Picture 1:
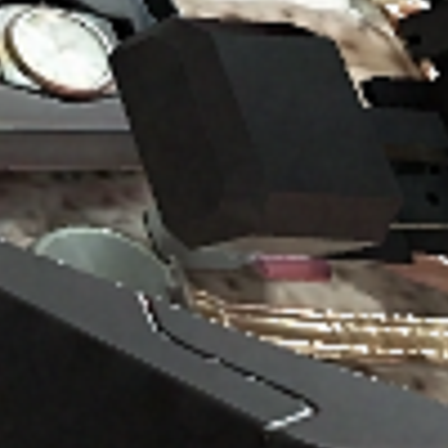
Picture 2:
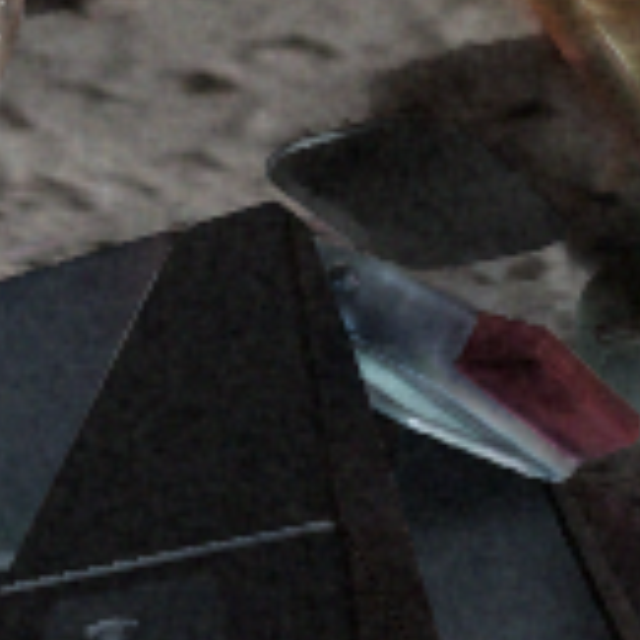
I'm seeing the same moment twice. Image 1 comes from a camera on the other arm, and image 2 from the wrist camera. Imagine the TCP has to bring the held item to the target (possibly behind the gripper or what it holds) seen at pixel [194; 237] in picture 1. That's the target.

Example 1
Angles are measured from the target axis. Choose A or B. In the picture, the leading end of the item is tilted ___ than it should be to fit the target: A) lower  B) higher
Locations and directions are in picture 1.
A

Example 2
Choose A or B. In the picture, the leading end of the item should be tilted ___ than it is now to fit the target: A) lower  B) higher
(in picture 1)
B

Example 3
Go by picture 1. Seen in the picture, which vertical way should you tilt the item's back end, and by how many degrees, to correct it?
Down, 23°

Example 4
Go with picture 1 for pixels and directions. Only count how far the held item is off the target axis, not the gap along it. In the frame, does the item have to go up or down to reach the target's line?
It has to go up in the frame.

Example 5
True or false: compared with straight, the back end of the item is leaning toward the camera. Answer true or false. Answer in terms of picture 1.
false

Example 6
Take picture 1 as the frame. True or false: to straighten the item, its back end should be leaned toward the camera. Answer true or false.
true

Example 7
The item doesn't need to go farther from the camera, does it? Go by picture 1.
No, it doesn't.
